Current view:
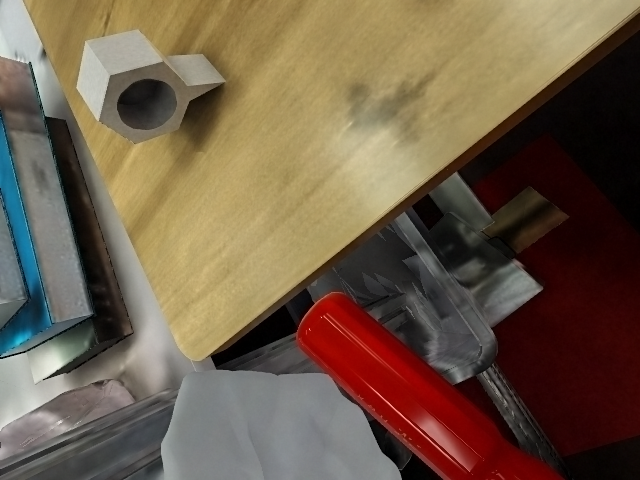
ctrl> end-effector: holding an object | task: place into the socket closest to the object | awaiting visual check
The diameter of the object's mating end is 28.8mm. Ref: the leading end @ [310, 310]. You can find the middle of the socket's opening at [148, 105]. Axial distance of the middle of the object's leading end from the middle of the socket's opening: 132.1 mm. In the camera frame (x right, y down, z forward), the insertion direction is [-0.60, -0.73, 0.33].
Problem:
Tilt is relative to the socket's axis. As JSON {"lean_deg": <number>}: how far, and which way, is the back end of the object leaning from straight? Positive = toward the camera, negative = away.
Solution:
{"lean_deg": -2}
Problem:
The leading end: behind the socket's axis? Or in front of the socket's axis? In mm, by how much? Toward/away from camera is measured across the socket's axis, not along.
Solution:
Behind, 10 mm
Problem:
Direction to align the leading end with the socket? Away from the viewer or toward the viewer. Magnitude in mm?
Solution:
Toward, 10 mm
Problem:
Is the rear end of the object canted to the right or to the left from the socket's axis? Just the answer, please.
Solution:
Right
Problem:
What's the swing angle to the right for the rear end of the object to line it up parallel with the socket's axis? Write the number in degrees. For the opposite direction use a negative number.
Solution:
-12
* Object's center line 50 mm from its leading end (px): [407, 395]
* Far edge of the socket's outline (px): [162, 124]
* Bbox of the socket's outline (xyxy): [116, 78, 177, 129]
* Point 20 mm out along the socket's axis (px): [166, 130]
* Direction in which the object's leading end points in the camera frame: [-0.75, -0.61, 0.25]
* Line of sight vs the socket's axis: 41°
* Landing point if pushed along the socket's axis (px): [166, 113]
